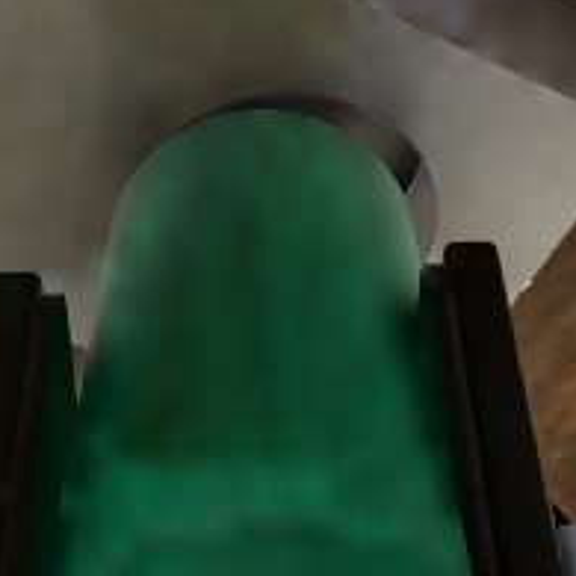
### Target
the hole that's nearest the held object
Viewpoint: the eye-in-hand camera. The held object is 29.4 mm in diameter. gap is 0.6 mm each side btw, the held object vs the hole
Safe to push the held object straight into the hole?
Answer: Not yet. Swing the held object's back end 9 deg away from the viewer, pivoting on its leading end. Shift the held object 2.5 mm to the right and 1.6 mm away from the viewer. Then push it straight in.

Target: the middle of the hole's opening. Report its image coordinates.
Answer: x=287, y=220

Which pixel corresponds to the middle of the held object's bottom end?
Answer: x=262, y=244

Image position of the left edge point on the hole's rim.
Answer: x=135, y=226

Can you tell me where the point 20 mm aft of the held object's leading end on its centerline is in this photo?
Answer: x=263, y=358

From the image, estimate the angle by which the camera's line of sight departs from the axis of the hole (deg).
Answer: 37

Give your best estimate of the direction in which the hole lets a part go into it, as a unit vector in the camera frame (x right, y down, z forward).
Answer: [-0.03, -0.51, 0.86]

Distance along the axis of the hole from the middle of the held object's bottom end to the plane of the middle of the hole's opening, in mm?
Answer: 5.8 mm

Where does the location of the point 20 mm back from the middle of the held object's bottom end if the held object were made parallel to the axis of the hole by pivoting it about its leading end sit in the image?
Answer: x=265, y=388

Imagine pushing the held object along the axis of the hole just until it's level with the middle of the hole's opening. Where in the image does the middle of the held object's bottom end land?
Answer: x=261, y=209
